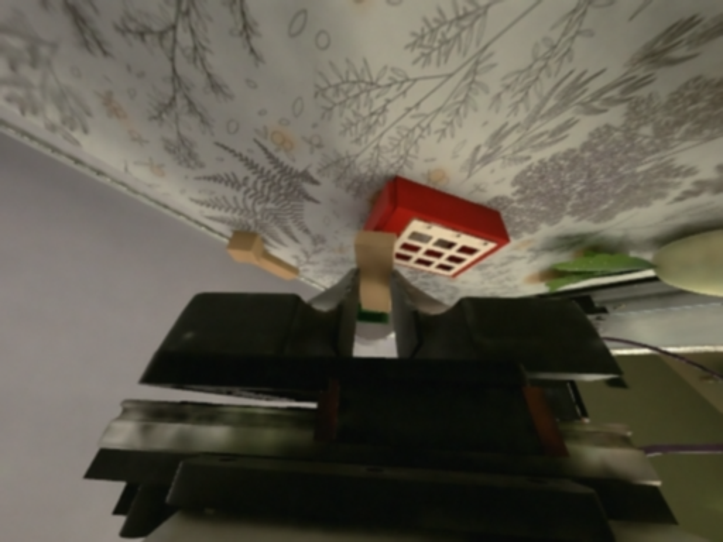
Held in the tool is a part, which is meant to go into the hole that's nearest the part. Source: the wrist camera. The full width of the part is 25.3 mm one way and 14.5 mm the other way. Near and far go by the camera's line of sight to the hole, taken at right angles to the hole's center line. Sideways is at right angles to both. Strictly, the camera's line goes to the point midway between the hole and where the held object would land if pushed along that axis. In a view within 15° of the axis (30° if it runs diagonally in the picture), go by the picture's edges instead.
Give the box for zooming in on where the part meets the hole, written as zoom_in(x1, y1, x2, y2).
zoom_in(320, 190, 470, 340)
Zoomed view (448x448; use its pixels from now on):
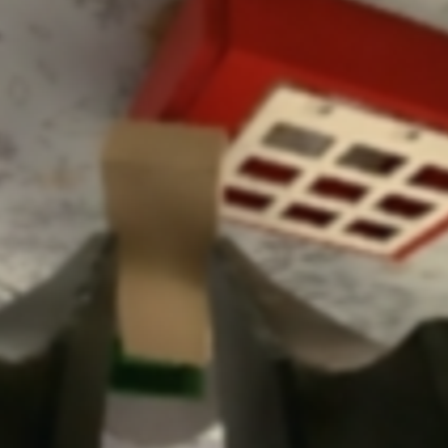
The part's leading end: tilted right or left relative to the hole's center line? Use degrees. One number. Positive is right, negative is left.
+13
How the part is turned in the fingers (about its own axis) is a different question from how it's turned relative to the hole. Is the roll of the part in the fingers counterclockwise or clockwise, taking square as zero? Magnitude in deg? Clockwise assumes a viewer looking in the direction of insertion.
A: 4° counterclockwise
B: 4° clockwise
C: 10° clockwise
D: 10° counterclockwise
C
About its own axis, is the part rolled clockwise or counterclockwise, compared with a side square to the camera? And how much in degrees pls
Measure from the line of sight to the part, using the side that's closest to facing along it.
11° clockwise
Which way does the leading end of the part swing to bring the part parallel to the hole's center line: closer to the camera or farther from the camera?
farther
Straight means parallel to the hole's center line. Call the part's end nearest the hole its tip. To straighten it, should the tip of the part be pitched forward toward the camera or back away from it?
The tip should be pitched back away from the camera.
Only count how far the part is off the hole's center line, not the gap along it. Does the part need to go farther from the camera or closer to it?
Farther from the camera, by 4.6 mm.
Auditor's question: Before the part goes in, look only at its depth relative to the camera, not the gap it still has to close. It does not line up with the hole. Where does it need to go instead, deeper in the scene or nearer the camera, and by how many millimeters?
Deeper in the scene, 4.6 mm
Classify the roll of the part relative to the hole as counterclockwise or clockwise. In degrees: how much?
10° clockwise
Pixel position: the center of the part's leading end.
(168, 340)
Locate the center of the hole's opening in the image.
(154, 365)
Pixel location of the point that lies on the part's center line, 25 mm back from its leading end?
(167, 289)
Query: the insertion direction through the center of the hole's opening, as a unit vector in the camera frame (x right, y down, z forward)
[-0.08, 0.50, 0.86]
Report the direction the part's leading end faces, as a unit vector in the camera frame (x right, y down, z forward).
[0.07, 0.67, 0.74]
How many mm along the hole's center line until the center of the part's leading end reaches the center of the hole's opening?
Hard to tell from this far: roughly 19 to 43 mm. A closer look would help.
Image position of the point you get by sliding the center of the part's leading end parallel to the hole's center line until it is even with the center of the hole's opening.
(153, 378)
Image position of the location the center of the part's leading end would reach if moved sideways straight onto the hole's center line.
(170, 326)
